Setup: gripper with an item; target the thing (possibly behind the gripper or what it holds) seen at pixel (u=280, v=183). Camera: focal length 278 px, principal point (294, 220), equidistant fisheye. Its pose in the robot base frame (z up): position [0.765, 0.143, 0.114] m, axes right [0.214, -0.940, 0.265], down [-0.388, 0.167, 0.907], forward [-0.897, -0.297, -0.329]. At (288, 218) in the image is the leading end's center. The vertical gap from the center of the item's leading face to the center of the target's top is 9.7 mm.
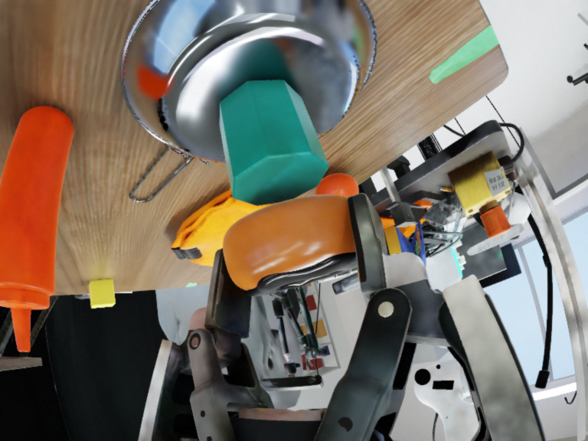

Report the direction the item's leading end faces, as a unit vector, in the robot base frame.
[0.09, 0.00, -1.00]
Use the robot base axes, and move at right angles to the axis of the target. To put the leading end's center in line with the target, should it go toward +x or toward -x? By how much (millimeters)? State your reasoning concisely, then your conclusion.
Move to the right ≈ 0.7 mm, along [0.30, -0.95, 0.00]
Move away from the viewer ≈ -14.8 mm, along [-0.95, -0.30, 0.00]
x: 0.7 × 0.3 + -14.8 × -0.95 = 14.3 mm
Answer: +x, 14.3 mm
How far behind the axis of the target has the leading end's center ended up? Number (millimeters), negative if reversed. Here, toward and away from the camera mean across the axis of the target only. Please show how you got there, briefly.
Leading end at (288, 218), target at (280, 183)
Gap along the axis ≈ 9.7 mm
Pushed straight on, it lands at (282, 198)
Its miss has a component of 15.4 px away from the viewer
Scale that way ≈ 1.04 px/mm
Offset = 15.4 / 1.04 = 14.8 mm
Answer: 14.8
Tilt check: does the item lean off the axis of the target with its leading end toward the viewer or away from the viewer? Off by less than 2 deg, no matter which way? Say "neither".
Toward
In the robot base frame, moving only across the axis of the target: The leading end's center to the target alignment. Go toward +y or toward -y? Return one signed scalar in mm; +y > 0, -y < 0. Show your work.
Move to the right ≈ 0.7 mm, along [0.30, -0.95, 0.00]
Move away from the viewer ≈ -14.8 mm, along [-0.95, -0.30, 0.00]
y: 0.7 × -0.95 + -14.8 × -0.3 = 3.8 mm
Answer: 3.8
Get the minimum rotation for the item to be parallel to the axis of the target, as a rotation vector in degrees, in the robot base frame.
[0, 5, 0]
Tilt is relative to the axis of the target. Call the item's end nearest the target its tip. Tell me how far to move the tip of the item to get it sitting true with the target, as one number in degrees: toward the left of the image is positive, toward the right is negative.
2°
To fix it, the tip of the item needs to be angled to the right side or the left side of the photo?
It needs to be angled to the left side.
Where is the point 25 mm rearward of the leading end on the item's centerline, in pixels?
(303, 275)
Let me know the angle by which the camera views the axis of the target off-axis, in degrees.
63 deg
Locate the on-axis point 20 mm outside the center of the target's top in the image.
(293, 230)
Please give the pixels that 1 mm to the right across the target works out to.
2.6
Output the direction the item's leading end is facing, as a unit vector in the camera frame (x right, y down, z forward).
[-0.24, -0.94, 0.25]
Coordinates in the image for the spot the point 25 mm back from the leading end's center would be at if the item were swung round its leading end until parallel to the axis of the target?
(304, 274)
